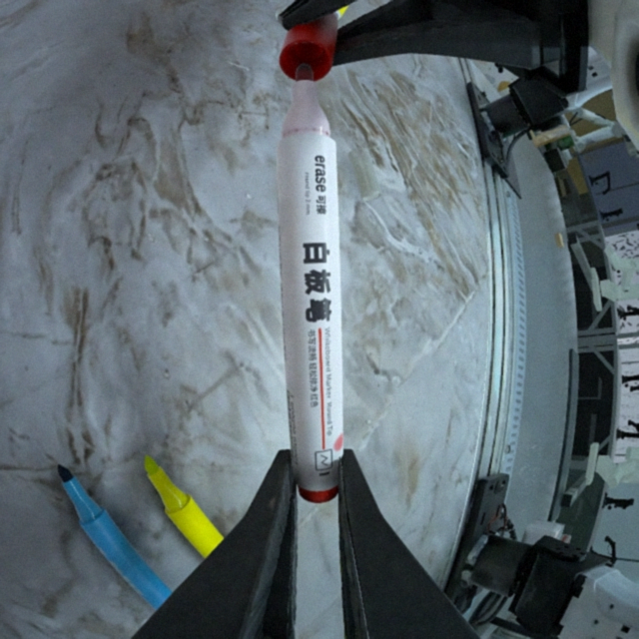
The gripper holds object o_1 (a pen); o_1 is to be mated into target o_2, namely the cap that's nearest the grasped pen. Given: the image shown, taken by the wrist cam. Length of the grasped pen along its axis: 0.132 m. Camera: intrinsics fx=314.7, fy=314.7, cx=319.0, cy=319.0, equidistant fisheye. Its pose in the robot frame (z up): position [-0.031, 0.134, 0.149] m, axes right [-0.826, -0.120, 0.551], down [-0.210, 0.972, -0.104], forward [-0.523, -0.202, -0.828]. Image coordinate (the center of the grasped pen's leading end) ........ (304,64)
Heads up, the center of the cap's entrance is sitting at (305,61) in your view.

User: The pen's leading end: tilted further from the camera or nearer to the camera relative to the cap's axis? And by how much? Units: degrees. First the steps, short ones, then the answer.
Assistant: If it were straight, the pen would be seen about 27° from end-on
It's seen about 55° from end-on
Its back end leans 55 - 27 = 28° further from the camera, so its leading end points nearer to the camera
=> 28° nearer
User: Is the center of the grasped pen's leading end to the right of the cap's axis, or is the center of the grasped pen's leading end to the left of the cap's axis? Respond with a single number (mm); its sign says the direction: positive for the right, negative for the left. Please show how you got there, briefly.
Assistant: Leading end at (304,64), cap at (305,61)
Gap along the axis ≈ 2.8 mm
Pushed straight in, it lands at (305,60)
Its miss has a component of 0.9 px to the left
Scale that way ≈ 3.45 px/mm
Offset = 0.9 / 3.45 = 0.3 mm
=> -0.3
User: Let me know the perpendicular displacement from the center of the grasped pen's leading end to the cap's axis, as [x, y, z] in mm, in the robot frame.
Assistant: [-0.4, 0.0, -0.3]
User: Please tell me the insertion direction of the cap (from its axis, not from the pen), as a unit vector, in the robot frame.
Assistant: [0.00, -0.99, -0.11]
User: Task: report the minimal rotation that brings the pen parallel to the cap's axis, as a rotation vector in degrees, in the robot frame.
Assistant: [21, 2, -20]
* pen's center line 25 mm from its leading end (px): (305,139)
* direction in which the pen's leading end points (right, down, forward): [-0.03, -0.98, -0.20]
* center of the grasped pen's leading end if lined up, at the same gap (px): (304,65)
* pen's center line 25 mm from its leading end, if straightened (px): (294,110)
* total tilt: 29°
